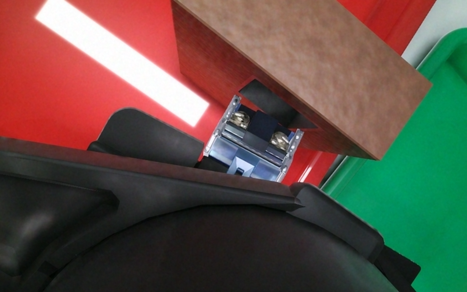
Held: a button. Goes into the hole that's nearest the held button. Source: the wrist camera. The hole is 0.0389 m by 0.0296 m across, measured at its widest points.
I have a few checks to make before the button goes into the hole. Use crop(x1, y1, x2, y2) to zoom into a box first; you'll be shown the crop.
crop(210, 40, 360, 190)
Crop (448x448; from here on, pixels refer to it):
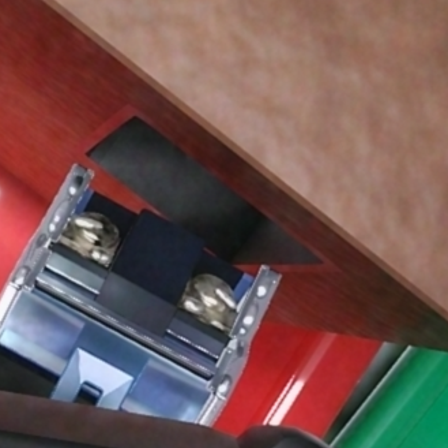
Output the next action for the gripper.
Tilt the button's rear end 8° to the left and 9° further from the camera, pivoting on its leading end. Twist it 9° clockwise, as seen from its rear end. Shift the button 4.1 mm further from the camera. Then slide it straight in.
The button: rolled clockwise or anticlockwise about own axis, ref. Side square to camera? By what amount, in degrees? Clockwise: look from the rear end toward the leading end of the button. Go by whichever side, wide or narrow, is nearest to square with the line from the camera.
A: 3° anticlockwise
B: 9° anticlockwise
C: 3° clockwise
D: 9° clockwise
C
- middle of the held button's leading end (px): (155, 247)
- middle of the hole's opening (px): (189, 202)
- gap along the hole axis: 8.6 mm
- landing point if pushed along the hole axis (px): (192, 196)
